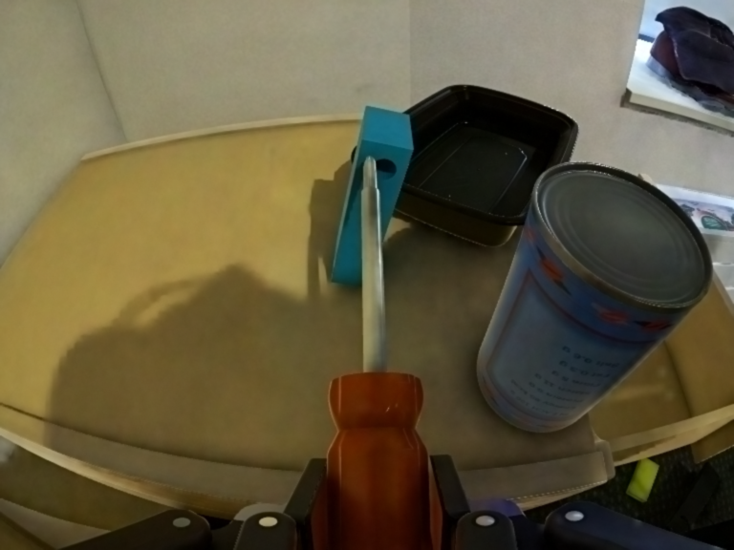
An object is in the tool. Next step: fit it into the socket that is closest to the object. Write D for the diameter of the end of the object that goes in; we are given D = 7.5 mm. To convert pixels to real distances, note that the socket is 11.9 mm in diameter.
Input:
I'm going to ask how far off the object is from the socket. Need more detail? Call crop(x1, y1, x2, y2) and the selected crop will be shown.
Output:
crop(310, 110, 420, 220)
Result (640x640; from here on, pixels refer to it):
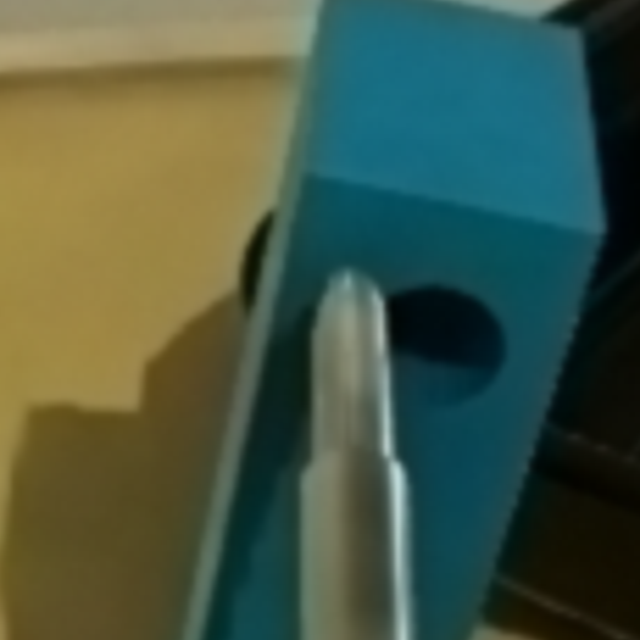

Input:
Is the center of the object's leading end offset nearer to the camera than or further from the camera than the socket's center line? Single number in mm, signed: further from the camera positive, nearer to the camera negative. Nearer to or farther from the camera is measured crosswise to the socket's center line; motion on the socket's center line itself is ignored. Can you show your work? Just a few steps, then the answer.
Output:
Leading end at (347, 270), socket at (432, 347)
Gap along the axis ≈ 3.8 mm
Pushed straight in, it lands at (349, 246)
Its miss has a component of 97.6 px nearer to the camera
Scale that way ≈ 10.55 px/mm
Offset = 97.6 / 10.55 = 9.3 mm
Final answer: -9.3

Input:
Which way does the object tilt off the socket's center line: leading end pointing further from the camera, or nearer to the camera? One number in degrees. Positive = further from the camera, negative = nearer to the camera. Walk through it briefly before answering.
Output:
Leading end at (347, 270)
30 mm back along its center line: (356, 565)
If it were straight, that would be at (330, 498)
The difference has a component of 72.3 px further from the camera
At about 11.69 px/mm, that's 72.3 / 11.69 = 6.2 mm
Its tail end leans asin(6.2 / 30) = 12° that way, so its leading end points nearer to the camera
Final answer: -12

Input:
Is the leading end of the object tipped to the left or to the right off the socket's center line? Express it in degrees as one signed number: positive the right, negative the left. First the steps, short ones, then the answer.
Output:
Leading end at (347, 270)
30 mm back along its center line: (356, 565)
If it were straight, that would be at (330, 498)
The difference has a component of 27.4 px to the right
At about 14.83 px/mm, that's 27.4 / 14.83 = 1.8 mm
Its tail end leans asin(1.8 / 30) = 3° that way, so its leading end points to the left
Final answer: -3

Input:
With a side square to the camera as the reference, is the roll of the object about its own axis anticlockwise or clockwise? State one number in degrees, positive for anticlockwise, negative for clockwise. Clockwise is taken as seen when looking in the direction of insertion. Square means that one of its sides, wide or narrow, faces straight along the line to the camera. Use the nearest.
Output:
-18
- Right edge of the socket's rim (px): (505, 351)
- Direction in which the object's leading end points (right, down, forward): [-0.02, -0.87, 0.49]
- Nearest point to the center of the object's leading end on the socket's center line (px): (432, 373)
